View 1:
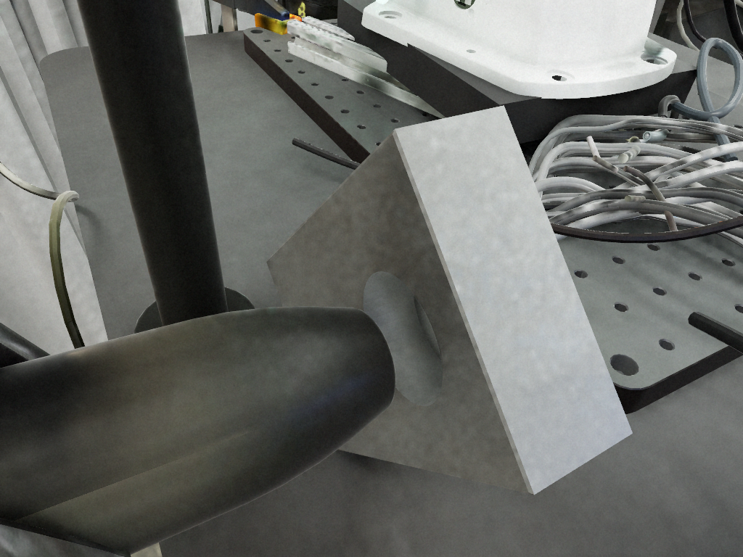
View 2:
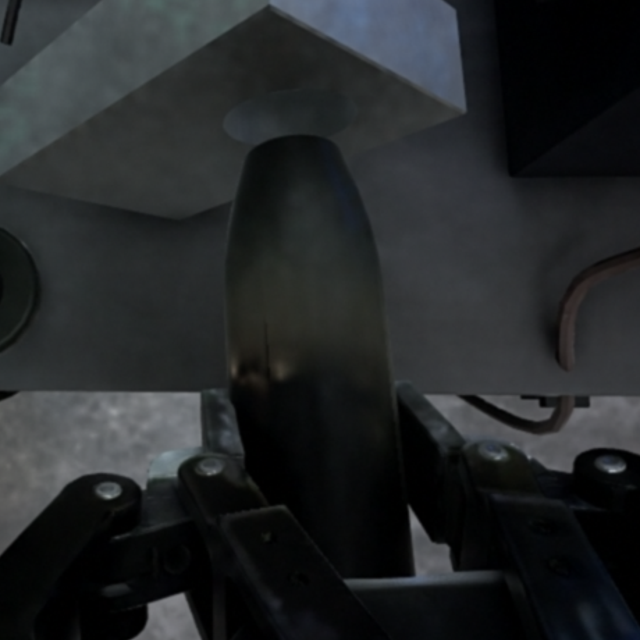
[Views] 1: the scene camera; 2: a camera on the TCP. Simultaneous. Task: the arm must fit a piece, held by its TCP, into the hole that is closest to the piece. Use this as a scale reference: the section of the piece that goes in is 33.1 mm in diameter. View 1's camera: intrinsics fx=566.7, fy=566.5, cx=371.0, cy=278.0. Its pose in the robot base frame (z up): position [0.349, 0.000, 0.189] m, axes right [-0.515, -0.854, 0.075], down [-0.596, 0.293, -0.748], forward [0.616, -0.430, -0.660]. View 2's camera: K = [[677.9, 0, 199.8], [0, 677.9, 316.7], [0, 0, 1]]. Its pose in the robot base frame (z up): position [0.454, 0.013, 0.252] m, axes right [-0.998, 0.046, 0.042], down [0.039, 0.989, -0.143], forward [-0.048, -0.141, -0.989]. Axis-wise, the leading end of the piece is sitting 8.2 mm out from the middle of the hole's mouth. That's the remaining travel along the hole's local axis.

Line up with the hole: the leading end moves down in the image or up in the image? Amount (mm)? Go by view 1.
1 mm up
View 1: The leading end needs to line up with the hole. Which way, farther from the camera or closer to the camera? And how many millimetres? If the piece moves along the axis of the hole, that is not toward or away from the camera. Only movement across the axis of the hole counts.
1 mm closer
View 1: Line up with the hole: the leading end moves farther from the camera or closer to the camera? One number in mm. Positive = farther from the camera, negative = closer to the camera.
-1
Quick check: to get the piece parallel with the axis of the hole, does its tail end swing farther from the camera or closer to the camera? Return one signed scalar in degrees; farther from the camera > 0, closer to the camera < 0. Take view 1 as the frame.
4
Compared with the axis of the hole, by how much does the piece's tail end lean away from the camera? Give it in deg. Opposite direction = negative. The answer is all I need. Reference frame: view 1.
-4
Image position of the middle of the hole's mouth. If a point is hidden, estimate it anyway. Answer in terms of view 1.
[399, 339]
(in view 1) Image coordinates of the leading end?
[370, 357]
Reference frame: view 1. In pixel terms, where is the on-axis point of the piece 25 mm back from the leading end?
[271, 391]
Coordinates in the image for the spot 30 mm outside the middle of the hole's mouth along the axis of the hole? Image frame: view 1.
[284, 385]
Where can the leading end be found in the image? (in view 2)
[291, 153]
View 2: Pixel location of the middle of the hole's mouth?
[289, 120]
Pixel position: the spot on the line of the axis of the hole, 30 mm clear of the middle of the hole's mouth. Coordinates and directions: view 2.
[297, 234]
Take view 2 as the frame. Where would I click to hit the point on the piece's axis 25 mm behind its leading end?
[298, 246]
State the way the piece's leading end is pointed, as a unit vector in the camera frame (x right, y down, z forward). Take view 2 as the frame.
[-0.04, -0.97, 0.22]
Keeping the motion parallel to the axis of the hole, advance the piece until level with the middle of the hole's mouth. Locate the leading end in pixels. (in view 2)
[289, 123]
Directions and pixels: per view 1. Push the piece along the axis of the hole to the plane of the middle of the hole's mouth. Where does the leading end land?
[399, 345]
